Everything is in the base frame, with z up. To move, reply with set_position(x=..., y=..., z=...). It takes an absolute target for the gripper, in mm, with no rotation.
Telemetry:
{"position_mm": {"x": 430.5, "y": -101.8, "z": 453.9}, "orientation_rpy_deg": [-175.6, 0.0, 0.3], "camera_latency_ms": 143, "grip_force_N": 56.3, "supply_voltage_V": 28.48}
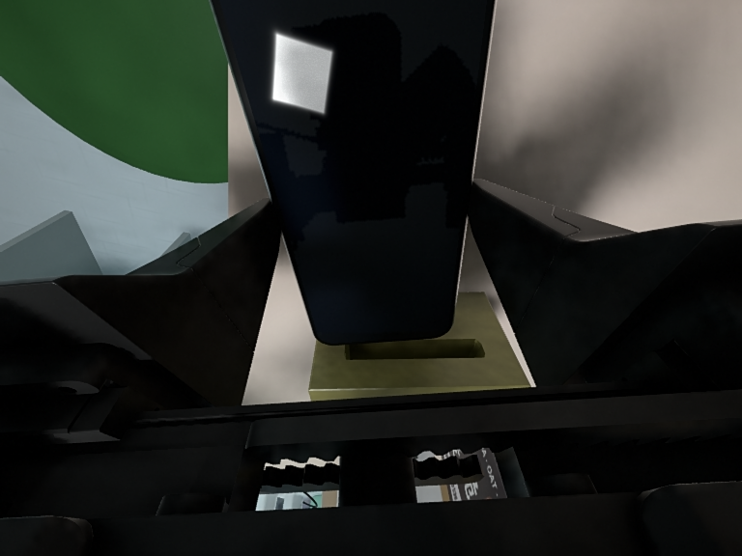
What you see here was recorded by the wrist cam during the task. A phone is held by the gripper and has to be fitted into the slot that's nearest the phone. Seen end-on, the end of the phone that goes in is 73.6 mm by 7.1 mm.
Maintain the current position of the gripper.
set_position(x=430.5, y=-101.8, z=453.9)
